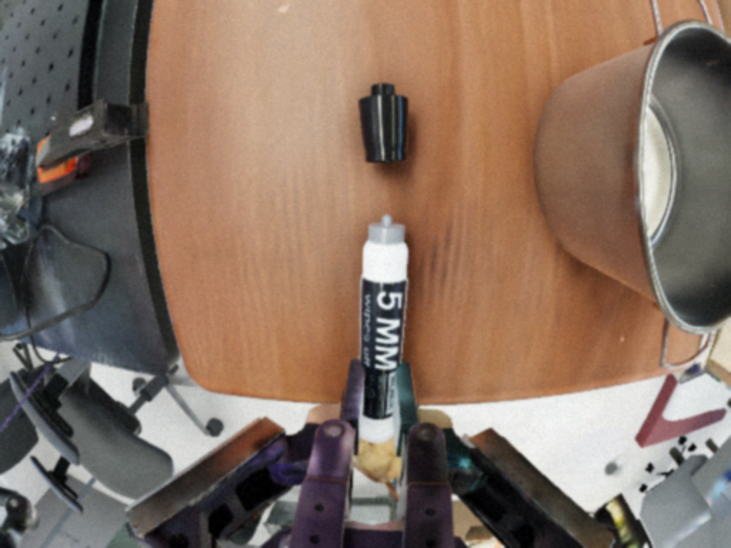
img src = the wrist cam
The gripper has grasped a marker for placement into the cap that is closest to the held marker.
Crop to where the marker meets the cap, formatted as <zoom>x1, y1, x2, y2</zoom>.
<zoom>250, 120, 490, 360</zoom>
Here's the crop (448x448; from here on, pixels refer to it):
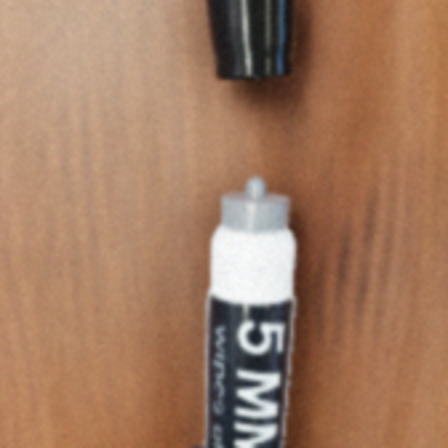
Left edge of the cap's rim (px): [218, 79]
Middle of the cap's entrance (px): [254, 78]
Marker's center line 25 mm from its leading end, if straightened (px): [260, 300]
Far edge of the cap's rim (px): [254, 79]
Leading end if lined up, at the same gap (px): [258, 175]
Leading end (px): [256, 177]
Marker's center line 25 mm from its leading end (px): [251, 300]
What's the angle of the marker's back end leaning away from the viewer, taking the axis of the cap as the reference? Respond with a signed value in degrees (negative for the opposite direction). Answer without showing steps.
-1
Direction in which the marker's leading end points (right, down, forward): [0.03, -0.95, -0.30]
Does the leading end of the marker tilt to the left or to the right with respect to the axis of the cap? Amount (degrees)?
4 deg right
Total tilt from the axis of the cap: 4 deg
